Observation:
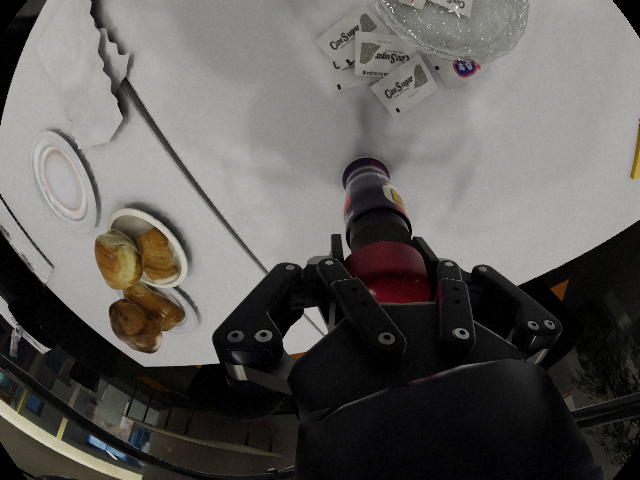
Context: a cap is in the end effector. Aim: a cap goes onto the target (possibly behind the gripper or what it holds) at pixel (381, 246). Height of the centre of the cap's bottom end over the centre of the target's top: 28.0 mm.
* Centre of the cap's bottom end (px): (382, 273)
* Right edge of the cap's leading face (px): (424, 265)
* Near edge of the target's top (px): (376, 221)
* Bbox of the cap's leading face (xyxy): [339, 240, 424, 299]
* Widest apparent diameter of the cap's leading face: 86 px
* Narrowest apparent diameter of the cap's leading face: 57 px
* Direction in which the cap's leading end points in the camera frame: [0.04, -0.65, 0.76]
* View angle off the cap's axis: 48.8°
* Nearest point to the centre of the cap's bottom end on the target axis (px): (387, 276)
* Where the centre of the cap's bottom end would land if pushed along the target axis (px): (376, 243)
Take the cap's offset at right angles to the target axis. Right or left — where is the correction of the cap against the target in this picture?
Right
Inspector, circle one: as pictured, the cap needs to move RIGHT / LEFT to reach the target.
Right
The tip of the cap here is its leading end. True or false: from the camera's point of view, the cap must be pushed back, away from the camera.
True
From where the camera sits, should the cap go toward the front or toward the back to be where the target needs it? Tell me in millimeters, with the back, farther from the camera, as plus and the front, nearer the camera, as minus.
+3 mm
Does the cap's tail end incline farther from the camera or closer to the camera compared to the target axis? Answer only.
Farther
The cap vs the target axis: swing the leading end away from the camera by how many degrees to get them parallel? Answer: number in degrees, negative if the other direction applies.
2.6
